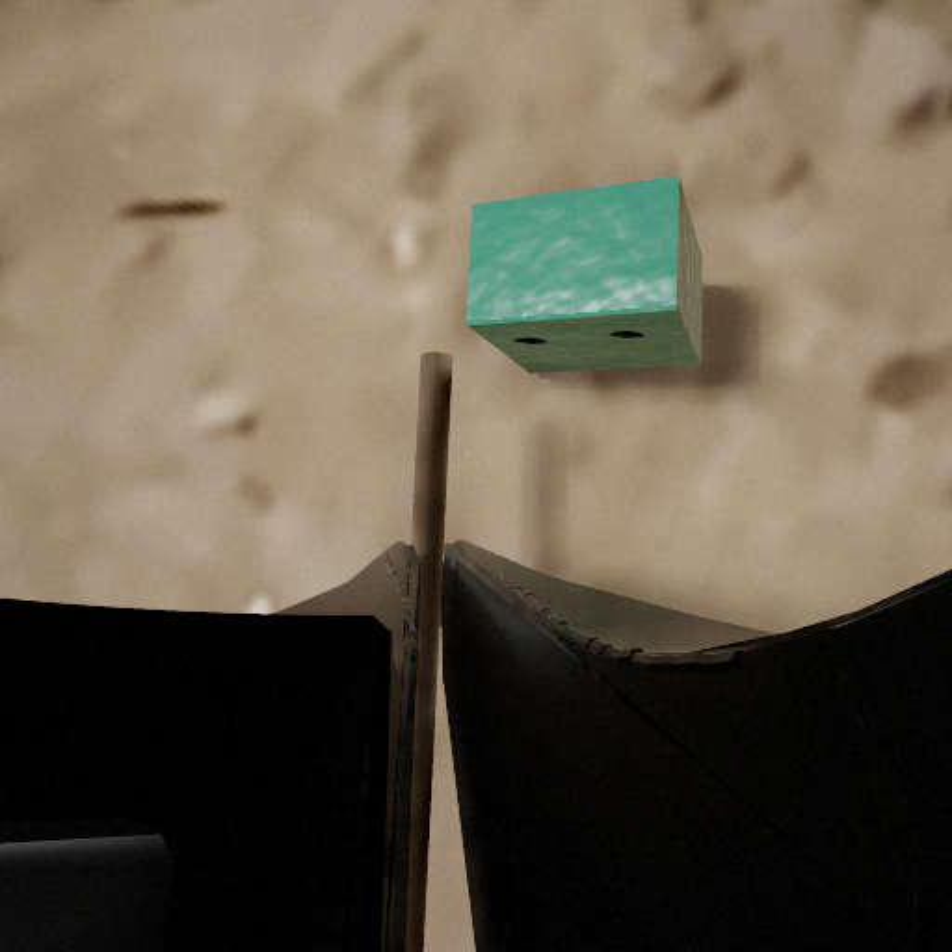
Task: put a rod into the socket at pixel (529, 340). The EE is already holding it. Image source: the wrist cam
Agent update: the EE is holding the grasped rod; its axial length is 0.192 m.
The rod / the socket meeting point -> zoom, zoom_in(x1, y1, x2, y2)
zoom_in(260, 220, 610, 570)
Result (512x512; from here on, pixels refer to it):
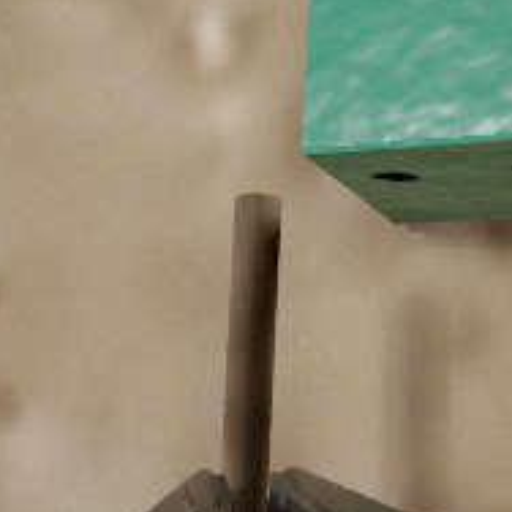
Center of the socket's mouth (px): (393, 176)
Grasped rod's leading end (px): (260, 196)
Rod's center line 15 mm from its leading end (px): (251, 343)
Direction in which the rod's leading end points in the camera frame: [0.05, -0.99, 0.10]
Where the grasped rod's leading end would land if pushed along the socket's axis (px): (262, 143)

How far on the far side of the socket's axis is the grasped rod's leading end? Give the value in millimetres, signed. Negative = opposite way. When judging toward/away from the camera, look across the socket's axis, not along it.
-10

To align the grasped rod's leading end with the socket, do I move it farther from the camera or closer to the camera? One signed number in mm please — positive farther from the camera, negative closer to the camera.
10

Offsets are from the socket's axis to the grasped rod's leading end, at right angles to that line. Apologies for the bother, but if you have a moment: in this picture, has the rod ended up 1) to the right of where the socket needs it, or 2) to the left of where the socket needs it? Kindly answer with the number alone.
2

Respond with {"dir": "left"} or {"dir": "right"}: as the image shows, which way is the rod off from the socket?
{"dir": "left"}
